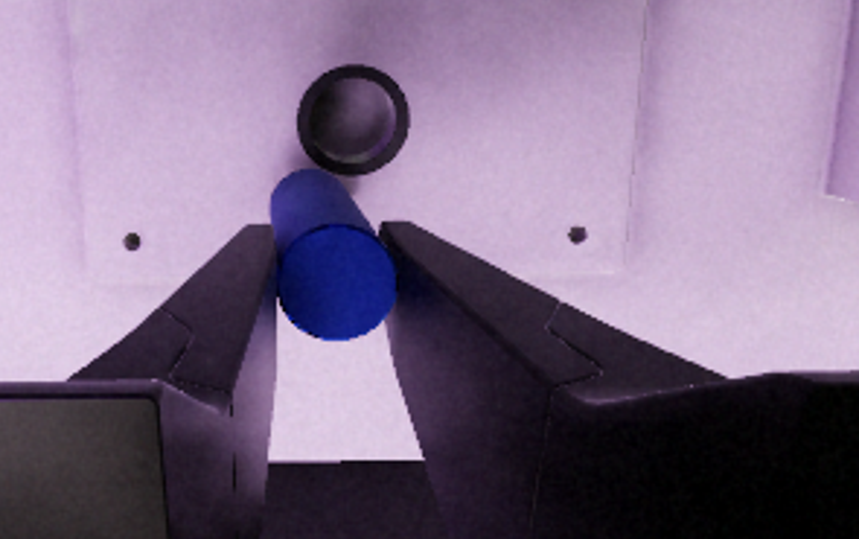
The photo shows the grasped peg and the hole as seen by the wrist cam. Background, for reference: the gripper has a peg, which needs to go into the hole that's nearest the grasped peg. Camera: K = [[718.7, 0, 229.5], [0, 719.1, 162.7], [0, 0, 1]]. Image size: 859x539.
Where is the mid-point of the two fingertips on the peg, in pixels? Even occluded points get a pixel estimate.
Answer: x=315, y=255
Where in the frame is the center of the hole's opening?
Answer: x=353, y=121
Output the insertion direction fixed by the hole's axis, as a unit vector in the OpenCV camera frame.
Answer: [0.03, -0.20, 0.98]
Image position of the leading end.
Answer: x=309, y=208
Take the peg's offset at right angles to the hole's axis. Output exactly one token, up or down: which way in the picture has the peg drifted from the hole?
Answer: down
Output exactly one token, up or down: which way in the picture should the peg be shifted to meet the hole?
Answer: up
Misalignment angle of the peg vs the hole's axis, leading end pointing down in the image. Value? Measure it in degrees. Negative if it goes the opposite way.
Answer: 4
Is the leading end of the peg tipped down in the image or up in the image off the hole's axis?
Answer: down
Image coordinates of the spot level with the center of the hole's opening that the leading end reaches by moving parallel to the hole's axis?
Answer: x=308, y=204
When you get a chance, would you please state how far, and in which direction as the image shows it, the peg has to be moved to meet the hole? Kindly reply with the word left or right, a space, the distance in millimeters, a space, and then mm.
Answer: right 8 mm
